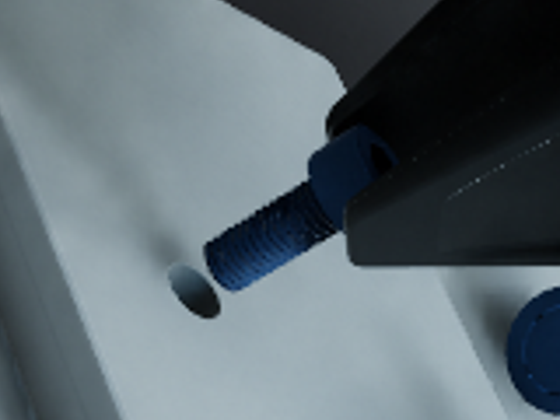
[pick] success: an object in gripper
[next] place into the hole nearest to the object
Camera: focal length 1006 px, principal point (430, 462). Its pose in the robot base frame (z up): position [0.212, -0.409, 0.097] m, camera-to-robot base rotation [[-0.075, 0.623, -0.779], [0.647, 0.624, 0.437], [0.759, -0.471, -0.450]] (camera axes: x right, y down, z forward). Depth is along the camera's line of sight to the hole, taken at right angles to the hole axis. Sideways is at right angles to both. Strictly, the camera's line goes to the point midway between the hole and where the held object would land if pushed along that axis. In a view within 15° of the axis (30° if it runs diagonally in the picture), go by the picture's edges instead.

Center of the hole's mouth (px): (195, 290)
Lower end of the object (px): (221, 267)
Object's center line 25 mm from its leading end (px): (367, 178)
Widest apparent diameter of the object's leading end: 59 px
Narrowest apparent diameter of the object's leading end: 28 px
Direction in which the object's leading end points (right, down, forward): [-0.83, 0.38, 0.41]
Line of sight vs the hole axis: 58°
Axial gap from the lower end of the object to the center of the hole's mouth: 5 mm
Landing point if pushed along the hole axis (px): (195, 289)
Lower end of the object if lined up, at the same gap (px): (221, 268)

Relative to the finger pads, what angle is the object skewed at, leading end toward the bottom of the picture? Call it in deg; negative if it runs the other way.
4

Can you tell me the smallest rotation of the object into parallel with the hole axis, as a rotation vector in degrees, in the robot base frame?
[7, -1, 0]

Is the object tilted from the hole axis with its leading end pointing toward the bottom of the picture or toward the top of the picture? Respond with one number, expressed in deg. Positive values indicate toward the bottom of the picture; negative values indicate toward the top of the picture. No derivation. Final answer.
-7

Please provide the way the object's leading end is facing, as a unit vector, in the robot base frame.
[-0.03, -0.12, -0.99]
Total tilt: 7°
